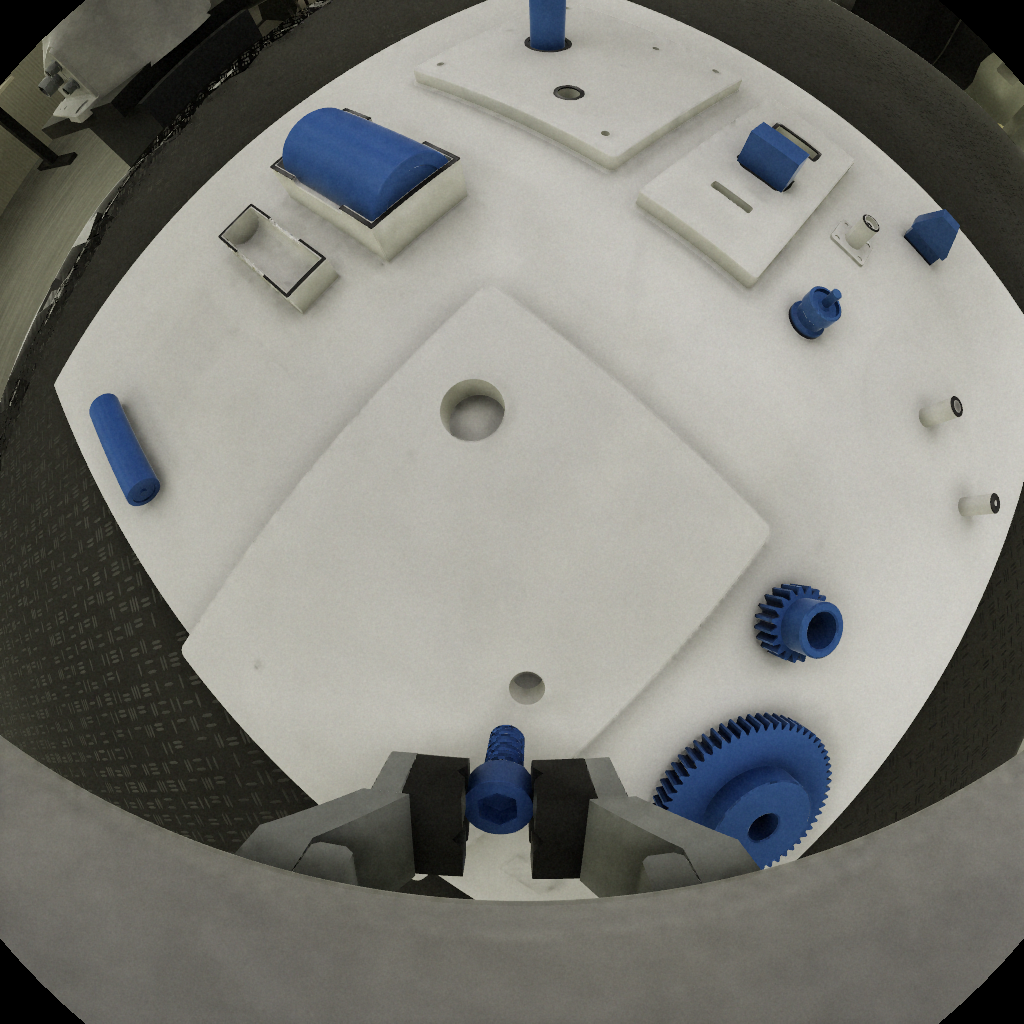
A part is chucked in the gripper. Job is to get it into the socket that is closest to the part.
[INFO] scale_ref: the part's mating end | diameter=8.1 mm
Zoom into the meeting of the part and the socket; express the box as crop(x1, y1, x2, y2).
crop(420, 650, 640, 870)
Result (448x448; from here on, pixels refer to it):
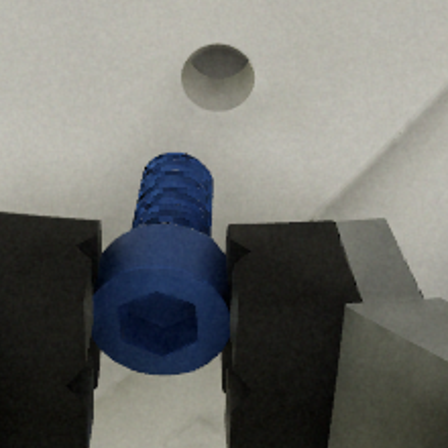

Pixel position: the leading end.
[177, 181]

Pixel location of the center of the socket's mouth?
[217, 78]

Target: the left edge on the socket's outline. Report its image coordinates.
[181, 75]

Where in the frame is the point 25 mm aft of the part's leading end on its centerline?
[161, 305]

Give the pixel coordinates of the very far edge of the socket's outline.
[214, 111]

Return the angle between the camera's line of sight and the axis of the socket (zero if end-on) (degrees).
18 degrees

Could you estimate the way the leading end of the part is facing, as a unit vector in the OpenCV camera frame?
[0.05, 0.01, 1.00]

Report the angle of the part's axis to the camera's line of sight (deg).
28 degrees

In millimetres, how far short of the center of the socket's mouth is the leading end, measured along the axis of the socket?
14.1 mm

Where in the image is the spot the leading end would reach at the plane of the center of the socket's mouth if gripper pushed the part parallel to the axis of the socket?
[183, 137]

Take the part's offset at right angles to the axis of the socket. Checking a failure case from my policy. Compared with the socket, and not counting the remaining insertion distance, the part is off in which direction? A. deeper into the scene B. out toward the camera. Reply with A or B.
A

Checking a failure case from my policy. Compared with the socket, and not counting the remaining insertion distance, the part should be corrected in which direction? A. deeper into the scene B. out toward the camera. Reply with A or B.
B

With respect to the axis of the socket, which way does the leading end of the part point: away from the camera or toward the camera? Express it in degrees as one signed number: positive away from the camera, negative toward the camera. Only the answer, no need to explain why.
-3

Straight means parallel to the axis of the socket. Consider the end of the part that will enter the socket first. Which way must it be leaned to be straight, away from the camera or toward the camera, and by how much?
Away from the camera, 3°

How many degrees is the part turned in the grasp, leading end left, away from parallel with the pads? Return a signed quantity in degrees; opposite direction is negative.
-3
